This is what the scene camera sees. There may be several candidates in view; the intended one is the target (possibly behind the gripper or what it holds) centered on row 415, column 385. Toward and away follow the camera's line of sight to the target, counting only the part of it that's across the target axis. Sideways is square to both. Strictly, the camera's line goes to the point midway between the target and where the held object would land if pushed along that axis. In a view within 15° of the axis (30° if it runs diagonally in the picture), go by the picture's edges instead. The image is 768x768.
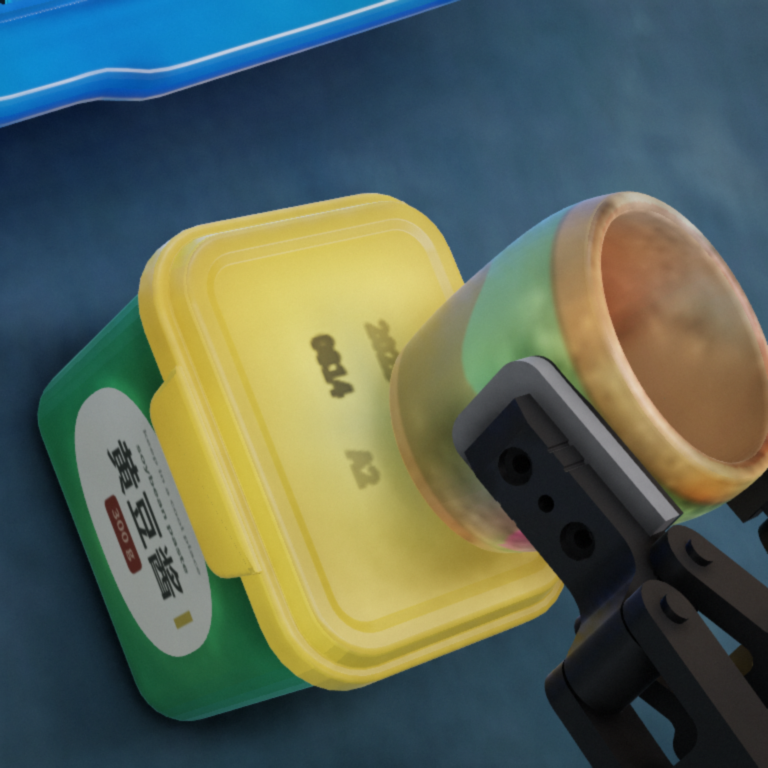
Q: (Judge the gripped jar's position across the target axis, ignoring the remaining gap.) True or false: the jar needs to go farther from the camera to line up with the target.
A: False
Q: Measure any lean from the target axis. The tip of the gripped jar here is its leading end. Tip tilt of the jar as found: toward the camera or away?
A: As found, the tip is tilted 14° toward the camera.
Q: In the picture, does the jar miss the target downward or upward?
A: It misses downward in the picture.
